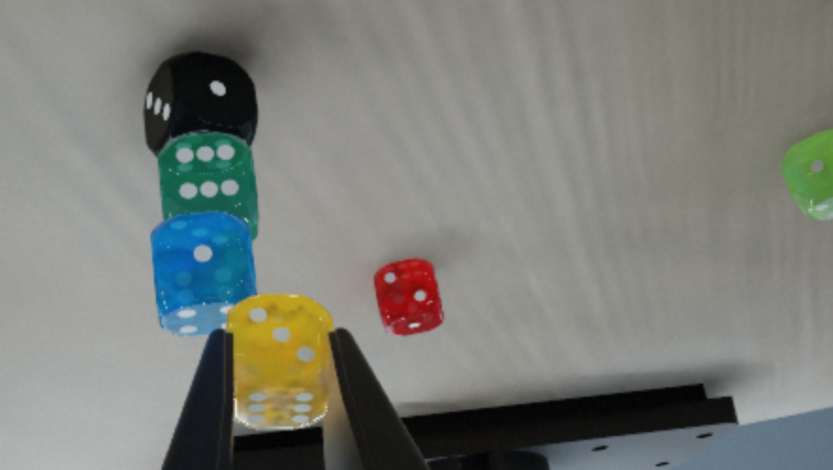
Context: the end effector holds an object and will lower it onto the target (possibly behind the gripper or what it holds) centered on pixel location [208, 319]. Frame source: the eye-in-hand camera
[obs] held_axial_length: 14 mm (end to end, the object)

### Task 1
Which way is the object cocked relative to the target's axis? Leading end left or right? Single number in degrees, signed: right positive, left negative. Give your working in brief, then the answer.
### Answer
Leading end at (276, 318)
10 mm back along its center line: (278, 381)
If it were straight, that would be at (285, 386)
The difference has a component of 6.8 px left
At about 7.48 px/mm, that's 6.8 / 7.48 = 0.9 mm
Its tail end leans asin(0.9 / 10) = 5° that way, so its leading end points right
Answer: +5
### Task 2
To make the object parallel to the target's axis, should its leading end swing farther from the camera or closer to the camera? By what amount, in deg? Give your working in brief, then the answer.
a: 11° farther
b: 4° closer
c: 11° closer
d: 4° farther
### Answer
If it were straight, the object would be seen about 68° from end-on
It's seen about 57° from end-on
Its tail end leans 68 - 57 = 11° closer to the camera, so its leading end points farther from the camera
Answer: c
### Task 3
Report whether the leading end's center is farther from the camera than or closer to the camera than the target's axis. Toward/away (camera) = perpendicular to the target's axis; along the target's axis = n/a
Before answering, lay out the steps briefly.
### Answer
Leading end at (276, 318), target at (208, 319)
Gap along the axis ≈ 2.3 mm
Pushed straight on, it lands at (274, 303)
Its miss has a component of 8.6 px closer to the camera
Scale that way ≈ 2.76 px/mm
Offset = 8.6 / 2.76 = 3.1 mm
Answer: closer
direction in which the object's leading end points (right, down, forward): [-0.05, -0.83, 0.56]
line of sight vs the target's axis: 68°
